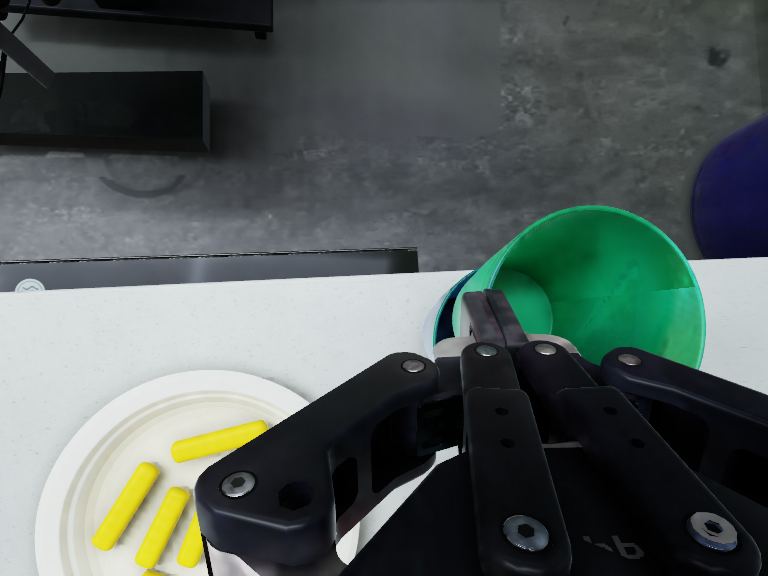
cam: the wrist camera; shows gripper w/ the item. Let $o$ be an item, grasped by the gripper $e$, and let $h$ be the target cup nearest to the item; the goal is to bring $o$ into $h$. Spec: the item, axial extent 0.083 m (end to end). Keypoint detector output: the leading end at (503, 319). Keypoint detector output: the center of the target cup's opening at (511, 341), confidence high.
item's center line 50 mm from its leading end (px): (551, 322)
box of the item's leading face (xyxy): [451, 266, 553, 373]
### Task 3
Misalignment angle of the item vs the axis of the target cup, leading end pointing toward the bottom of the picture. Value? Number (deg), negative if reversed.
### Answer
0
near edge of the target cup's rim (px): (436, 334)
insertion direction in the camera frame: [-0.15, 0.04, 0.99]
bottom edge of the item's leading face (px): (498, 373)
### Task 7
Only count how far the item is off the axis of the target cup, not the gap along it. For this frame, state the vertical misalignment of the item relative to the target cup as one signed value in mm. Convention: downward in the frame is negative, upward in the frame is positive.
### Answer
+10.1 mm
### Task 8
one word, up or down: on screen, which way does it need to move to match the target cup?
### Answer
down
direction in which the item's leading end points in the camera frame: [-0.14, 0.04, 0.99]
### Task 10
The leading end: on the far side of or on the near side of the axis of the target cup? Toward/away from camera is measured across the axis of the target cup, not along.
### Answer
near side
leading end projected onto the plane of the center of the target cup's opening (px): (501, 319)
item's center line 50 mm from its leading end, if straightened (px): (552, 321)
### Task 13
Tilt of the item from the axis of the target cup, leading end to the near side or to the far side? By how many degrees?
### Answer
0°
